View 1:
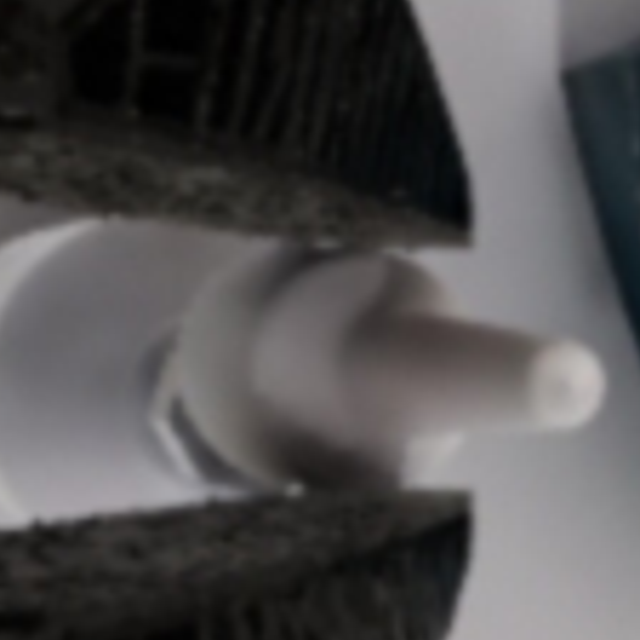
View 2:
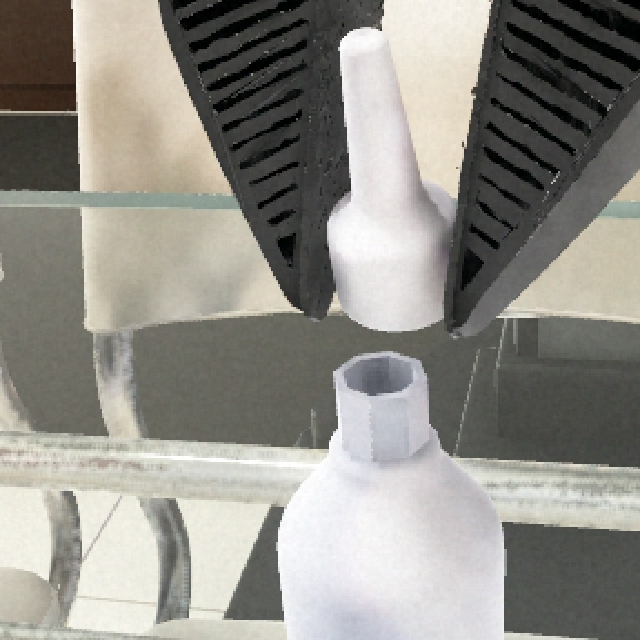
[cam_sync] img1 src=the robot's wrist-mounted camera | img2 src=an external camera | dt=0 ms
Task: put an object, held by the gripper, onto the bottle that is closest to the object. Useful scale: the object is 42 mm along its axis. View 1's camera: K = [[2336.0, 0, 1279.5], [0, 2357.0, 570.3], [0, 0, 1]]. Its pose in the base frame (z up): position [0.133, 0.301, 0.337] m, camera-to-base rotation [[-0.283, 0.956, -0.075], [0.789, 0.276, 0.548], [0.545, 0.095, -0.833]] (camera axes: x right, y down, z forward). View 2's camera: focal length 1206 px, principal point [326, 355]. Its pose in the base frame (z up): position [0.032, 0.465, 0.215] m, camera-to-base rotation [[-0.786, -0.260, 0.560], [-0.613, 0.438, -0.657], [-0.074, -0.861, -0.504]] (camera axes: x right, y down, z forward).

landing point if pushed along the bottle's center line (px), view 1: [258, 361]
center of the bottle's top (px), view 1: [259, 413]
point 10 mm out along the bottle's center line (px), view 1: [281, 418]
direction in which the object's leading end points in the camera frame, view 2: [0.16, 0.70, 0.69]

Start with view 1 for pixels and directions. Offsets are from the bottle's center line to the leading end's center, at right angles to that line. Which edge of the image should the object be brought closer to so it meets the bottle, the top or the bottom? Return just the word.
bottom

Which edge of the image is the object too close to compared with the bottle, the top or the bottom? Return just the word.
top
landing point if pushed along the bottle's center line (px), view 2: [407, 378]
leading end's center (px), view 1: [291, 365]
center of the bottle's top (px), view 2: [380, 375]

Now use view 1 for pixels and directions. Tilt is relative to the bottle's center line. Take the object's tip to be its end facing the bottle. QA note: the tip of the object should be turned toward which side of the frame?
Right
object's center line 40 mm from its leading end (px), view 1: [554, 383]
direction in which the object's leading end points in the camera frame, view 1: [-0.74, -0.09, 0.66]
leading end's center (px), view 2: [403, 290]
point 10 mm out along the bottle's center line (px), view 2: [376, 318]
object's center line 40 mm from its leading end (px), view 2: [365, 53]

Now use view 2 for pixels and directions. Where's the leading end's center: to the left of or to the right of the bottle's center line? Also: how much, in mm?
right, 4.2 mm

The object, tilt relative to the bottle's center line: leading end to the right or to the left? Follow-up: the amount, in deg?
right, 5.0°

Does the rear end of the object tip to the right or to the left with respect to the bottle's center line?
left

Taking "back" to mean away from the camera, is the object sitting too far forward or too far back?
too far forward

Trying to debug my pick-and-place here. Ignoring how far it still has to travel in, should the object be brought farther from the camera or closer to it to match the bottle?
Farther
